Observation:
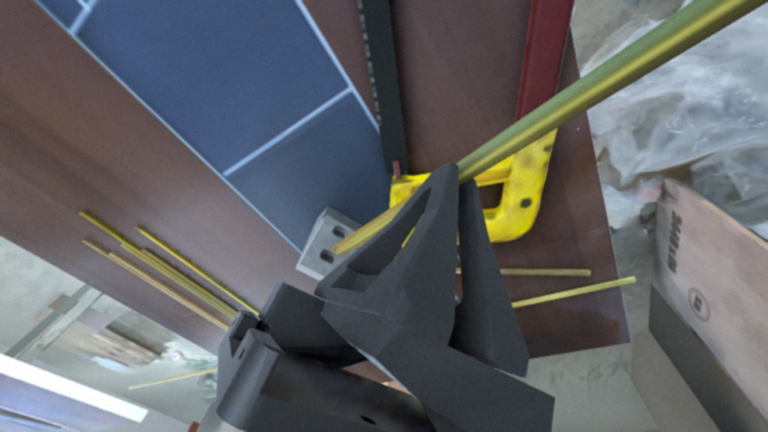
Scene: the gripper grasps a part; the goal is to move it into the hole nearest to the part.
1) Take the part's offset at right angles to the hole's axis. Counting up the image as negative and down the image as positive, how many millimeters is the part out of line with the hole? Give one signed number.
+4.2 mm
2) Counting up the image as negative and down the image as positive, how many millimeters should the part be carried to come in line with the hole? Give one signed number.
-4.2 mm
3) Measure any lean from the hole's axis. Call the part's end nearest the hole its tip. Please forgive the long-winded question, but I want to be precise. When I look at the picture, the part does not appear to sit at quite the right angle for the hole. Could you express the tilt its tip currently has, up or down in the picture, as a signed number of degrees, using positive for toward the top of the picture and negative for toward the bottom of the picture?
-3.8°
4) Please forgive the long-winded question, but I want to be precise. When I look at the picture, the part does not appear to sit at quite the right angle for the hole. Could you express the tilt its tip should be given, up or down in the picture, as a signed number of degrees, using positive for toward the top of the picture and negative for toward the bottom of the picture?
+3.8°
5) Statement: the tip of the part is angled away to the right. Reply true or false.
false
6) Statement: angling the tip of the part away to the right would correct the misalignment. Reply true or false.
true
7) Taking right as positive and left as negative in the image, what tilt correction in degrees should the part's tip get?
7.7°
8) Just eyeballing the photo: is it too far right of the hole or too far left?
It's too far left.
